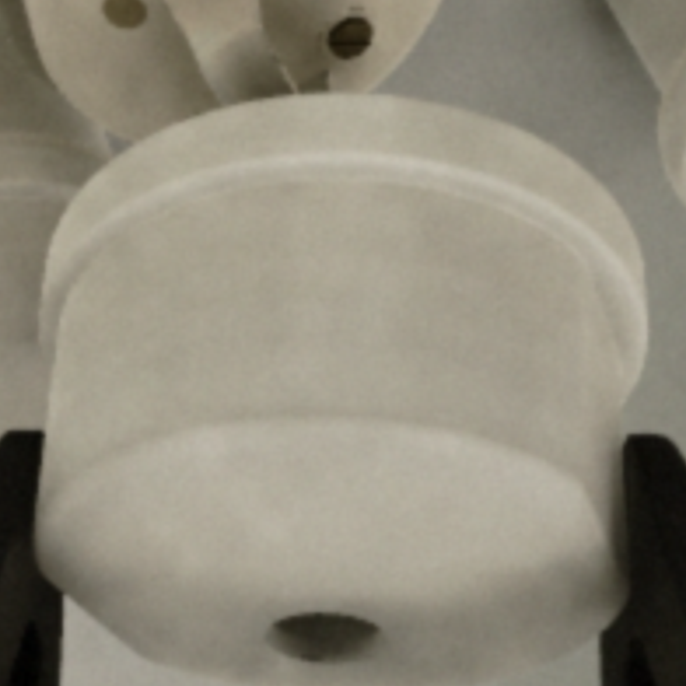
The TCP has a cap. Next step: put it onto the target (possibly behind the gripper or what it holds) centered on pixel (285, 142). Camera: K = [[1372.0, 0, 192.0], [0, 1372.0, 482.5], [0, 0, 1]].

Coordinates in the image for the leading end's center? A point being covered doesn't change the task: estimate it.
[337, 308]

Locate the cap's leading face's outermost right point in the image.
[643, 264]

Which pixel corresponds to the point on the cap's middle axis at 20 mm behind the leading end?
[330, 509]

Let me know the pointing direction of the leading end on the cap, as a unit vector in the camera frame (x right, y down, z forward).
[0.08, -0.86, 0.50]

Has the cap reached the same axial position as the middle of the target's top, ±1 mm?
No

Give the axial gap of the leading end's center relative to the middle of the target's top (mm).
16

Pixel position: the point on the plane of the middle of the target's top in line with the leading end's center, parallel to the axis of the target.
[284, 175]

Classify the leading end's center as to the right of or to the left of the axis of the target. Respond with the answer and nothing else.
Left

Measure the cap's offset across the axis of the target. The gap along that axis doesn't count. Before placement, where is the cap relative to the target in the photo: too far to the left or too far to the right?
It's too far to the left.

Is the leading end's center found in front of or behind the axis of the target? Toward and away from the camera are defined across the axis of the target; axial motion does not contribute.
Behind

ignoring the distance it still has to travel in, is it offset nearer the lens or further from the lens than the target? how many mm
further from the lens, 4 mm

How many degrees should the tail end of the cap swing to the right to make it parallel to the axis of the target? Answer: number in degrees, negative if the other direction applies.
+18
